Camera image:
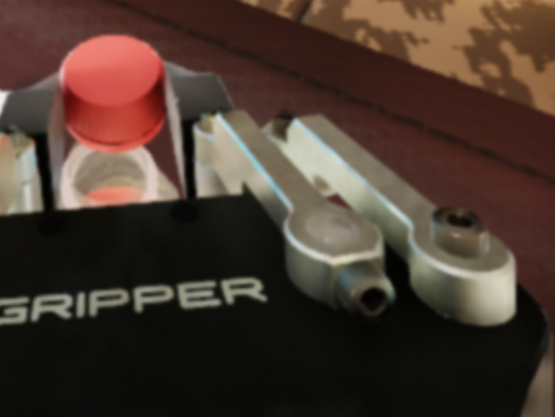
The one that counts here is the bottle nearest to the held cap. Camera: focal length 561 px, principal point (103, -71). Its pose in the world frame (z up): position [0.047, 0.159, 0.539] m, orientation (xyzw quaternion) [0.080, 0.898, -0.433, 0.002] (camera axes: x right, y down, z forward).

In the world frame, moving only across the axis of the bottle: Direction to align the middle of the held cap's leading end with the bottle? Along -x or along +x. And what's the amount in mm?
+x, 4.6 mm
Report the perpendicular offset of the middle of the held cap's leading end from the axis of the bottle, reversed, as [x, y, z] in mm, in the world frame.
[4.6, 5.1, 0.0]
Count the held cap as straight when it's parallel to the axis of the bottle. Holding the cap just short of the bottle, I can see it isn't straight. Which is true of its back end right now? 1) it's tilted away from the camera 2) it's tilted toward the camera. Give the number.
1
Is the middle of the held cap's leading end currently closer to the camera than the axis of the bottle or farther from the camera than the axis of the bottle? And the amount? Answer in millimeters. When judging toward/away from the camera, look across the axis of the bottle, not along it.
farther, 5.3 mm
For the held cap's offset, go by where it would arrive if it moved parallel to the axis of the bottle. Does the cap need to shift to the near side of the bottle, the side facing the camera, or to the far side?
near
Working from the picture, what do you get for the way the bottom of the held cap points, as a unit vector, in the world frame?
[0.03, 0.12, -0.99]
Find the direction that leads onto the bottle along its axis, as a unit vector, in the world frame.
[0.00, 0.00, -1.00]
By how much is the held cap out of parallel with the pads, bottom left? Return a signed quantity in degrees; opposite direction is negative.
1
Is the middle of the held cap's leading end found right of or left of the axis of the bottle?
right
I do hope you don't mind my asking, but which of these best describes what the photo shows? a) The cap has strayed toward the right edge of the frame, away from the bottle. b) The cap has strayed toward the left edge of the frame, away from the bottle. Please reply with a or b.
a
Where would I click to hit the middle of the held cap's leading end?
(114, 109)
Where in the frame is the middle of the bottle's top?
(108, 179)
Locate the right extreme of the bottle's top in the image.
(157, 172)
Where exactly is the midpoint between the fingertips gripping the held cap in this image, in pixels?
(112, 75)
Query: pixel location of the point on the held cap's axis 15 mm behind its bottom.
(111, 74)
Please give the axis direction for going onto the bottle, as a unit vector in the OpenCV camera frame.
[0.07, 0.78, 0.63]
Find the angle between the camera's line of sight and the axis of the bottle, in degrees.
27 degrees
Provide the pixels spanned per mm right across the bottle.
3.0
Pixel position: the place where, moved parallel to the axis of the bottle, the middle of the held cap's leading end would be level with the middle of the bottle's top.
(120, 162)
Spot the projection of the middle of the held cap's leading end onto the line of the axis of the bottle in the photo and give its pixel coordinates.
(102, 127)
